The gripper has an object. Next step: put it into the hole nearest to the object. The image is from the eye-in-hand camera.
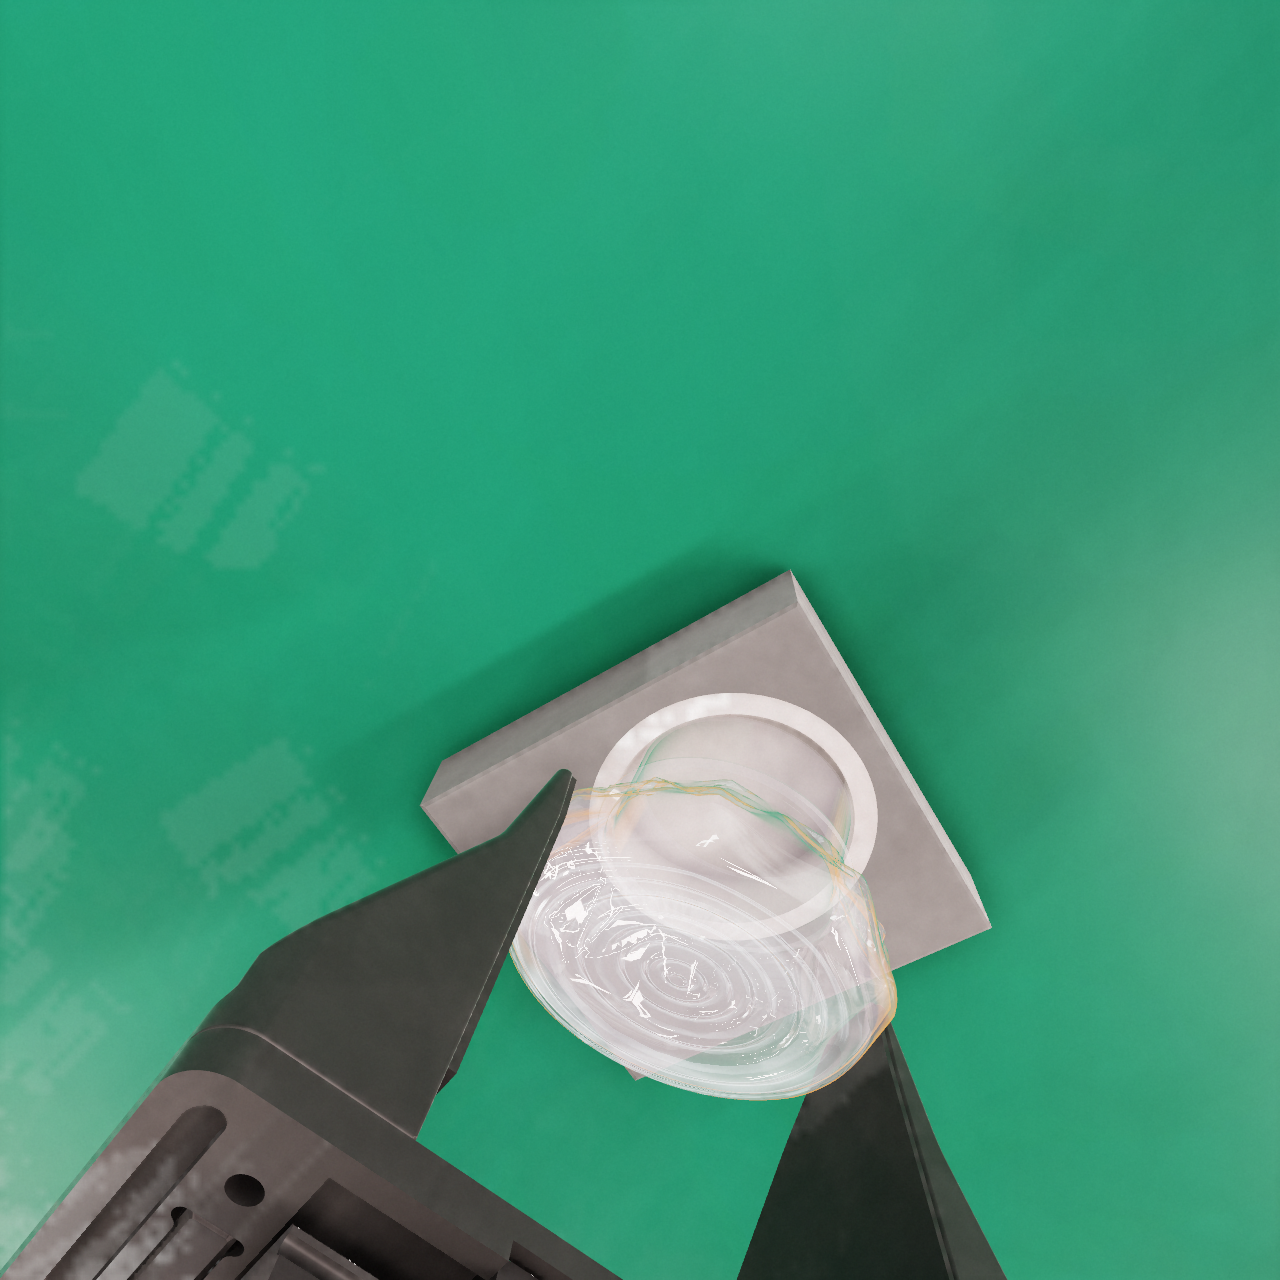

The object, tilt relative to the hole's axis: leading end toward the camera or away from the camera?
Toward
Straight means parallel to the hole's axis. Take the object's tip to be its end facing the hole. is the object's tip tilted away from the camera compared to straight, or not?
no
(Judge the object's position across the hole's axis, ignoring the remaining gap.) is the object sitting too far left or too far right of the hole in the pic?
too far right
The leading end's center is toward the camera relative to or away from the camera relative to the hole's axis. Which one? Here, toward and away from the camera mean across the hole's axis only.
Toward
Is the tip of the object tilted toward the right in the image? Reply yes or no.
yes
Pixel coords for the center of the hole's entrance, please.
x=731, y=823
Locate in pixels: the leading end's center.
x=742, y=802
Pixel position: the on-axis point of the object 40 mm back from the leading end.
x=680, y=973
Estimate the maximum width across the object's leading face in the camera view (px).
223 px
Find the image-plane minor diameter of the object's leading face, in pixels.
154 px
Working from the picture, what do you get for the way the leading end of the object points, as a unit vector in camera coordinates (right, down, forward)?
[0.32, -0.56, 0.77]
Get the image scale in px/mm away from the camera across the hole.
4.3
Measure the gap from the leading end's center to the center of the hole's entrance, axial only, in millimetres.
10 mm
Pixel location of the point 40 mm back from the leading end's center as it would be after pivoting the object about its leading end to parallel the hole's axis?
x=750, y=939
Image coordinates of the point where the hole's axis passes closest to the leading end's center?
x=733, y=849
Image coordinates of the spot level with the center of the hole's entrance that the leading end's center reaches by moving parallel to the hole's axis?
x=740, y=777
